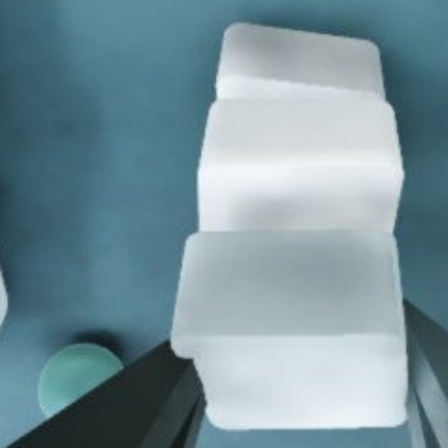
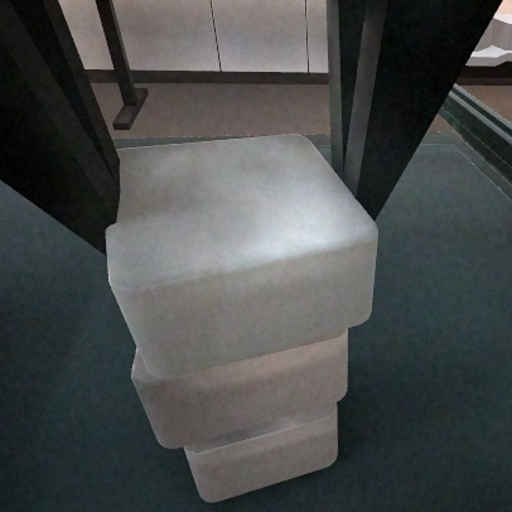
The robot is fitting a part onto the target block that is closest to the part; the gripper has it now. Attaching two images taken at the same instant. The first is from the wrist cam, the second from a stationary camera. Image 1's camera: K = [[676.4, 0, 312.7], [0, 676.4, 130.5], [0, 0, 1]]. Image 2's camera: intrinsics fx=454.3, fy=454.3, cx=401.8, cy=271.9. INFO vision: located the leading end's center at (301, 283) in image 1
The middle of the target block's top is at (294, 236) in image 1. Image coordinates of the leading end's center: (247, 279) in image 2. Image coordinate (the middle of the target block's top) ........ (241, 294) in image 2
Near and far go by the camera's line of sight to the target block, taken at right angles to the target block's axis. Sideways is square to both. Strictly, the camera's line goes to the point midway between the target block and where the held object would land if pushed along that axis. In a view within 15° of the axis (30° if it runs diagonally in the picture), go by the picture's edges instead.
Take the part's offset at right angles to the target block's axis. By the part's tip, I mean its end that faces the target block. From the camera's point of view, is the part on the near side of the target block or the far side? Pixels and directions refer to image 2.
The near side.

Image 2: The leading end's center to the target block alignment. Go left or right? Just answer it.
left

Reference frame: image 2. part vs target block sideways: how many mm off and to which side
2 mm, right

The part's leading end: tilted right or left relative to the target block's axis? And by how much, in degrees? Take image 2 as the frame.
1 degree right

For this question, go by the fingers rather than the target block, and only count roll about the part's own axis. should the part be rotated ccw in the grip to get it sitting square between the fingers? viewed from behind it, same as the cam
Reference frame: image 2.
no

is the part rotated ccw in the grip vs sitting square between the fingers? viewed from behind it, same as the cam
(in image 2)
yes

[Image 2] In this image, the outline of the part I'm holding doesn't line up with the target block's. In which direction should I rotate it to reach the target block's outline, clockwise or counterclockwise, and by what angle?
Clockwise, 6°.

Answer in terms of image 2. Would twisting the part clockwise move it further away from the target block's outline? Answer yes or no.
No
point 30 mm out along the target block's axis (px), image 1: (291, 369)
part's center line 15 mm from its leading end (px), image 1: (299, 353)
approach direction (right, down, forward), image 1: [-0.01, -0.65, 0.76]
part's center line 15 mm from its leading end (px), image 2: (237, 219)
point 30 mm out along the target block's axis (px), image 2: (220, 168)
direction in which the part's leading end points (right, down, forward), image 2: [-0.10, 0.74, 0.66]
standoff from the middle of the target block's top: 8 mm
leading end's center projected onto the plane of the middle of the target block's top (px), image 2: (252, 308)
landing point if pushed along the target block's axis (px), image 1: (301, 253)
